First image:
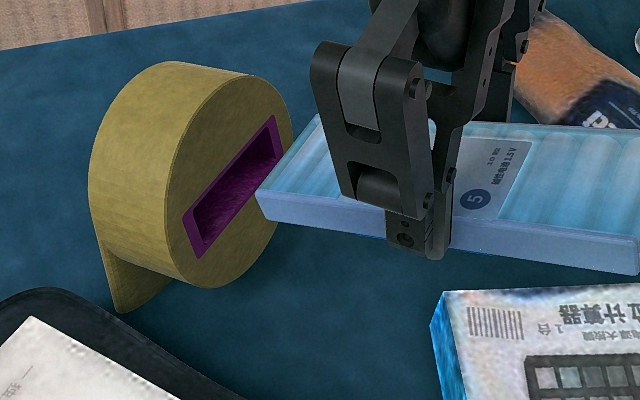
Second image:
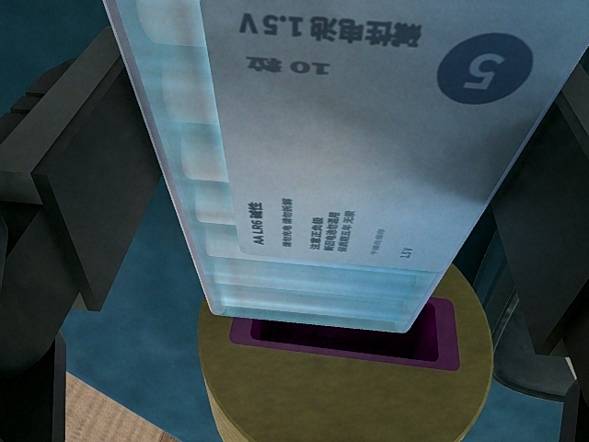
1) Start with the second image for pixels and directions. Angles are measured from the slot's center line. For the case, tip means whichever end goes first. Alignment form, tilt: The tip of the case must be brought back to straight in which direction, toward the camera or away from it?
The tip must be brought back 10° toward the camera.

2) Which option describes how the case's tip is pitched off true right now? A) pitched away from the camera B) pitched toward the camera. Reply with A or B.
A

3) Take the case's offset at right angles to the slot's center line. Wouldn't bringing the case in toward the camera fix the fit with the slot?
No

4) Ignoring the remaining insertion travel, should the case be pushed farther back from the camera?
Yes.

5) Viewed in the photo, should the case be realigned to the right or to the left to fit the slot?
Right
